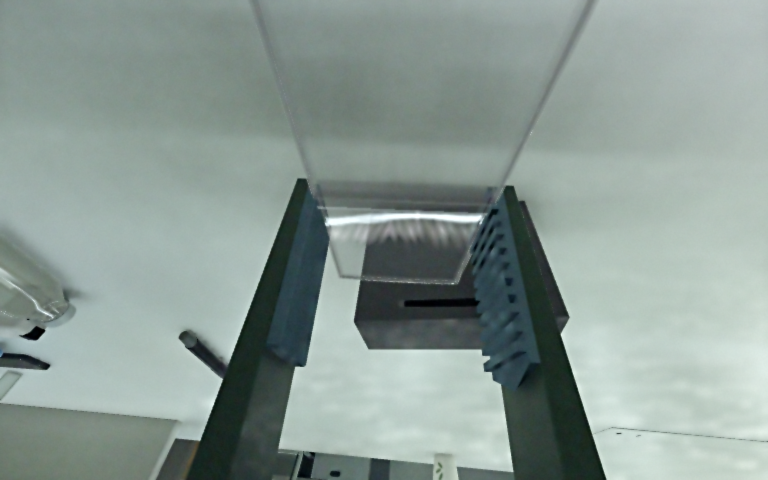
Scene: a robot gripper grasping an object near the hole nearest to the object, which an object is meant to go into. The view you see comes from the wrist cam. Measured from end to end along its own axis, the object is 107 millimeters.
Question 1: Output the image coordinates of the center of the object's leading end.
(397, 280)
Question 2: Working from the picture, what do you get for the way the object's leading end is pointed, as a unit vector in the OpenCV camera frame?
[0.01, 0.52, 0.86]
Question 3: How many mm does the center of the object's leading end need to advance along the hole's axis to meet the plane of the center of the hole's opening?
8 mm
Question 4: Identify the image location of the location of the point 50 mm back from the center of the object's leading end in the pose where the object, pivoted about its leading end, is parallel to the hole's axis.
(372, 186)
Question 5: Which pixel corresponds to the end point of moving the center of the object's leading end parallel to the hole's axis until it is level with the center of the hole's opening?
(400, 291)
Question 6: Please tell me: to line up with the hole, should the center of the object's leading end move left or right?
Right
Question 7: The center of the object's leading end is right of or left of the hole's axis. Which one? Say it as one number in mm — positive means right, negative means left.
-28
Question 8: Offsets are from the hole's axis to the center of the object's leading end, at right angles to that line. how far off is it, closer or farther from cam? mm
farther, 9 mm
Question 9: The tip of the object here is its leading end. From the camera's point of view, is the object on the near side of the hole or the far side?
The far side.
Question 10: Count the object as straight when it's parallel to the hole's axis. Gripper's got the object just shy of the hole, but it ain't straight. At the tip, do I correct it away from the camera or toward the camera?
Toward
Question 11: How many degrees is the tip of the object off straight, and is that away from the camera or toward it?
13°, away from the camera
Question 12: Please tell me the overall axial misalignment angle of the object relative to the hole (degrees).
16 deg
